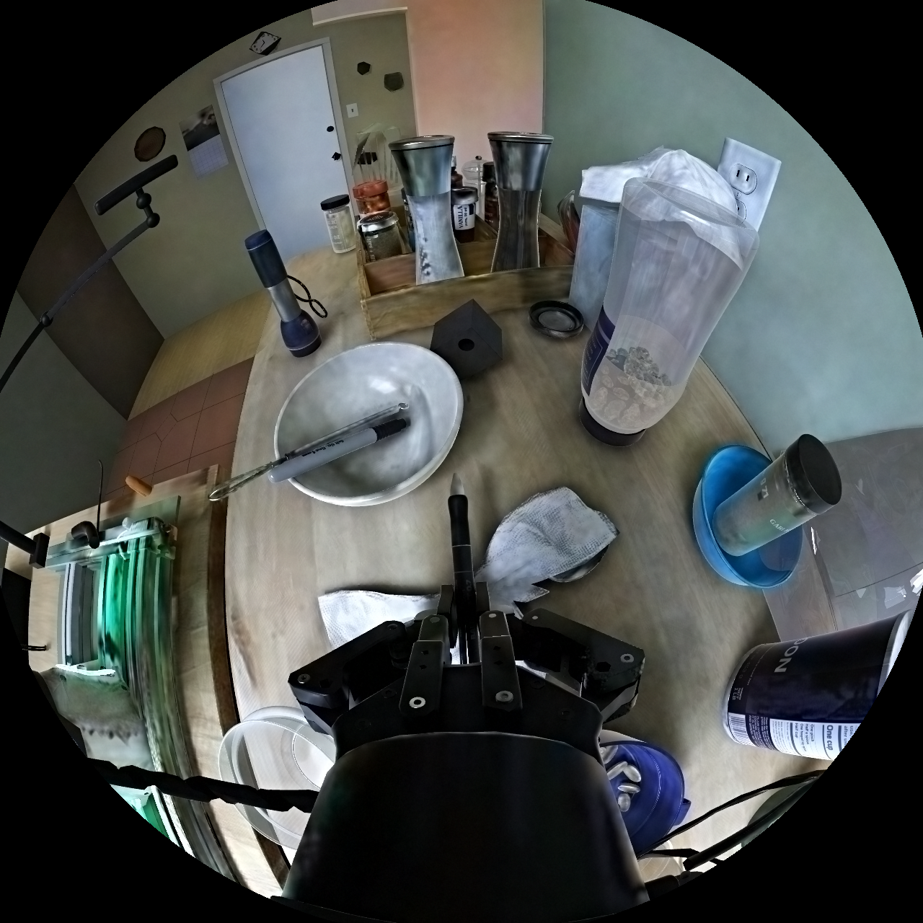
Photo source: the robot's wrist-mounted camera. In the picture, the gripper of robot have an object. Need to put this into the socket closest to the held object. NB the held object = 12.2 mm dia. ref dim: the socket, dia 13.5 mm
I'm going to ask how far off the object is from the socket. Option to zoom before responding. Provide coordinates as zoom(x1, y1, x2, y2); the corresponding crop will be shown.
zoom(290, 230, 630, 570)
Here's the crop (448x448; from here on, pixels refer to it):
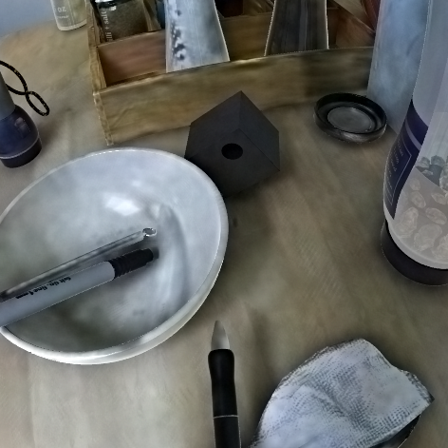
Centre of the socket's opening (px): [232, 151]
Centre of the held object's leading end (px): [218, 321]
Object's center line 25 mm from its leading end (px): [222, 373]
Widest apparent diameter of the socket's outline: 22 px
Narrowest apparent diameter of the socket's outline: 16 px
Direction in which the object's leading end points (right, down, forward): [-0.08, -0.93, 0.37]
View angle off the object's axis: 70 degrees
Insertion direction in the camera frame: [0.06, -0.87, 0.50]

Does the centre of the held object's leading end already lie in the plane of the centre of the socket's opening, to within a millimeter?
No
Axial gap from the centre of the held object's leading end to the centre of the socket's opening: 118 mm
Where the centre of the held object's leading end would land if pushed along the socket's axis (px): [231, 154]
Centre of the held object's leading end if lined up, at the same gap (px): [218, 318]

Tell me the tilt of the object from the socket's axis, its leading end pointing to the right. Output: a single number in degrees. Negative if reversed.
-8

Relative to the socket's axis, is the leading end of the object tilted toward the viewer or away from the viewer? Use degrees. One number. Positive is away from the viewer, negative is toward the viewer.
-8

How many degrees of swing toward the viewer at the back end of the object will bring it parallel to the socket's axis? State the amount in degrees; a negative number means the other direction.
8

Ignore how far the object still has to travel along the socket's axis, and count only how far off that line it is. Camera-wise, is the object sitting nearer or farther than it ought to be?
farther

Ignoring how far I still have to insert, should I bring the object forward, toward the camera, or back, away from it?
I should bring it forward.
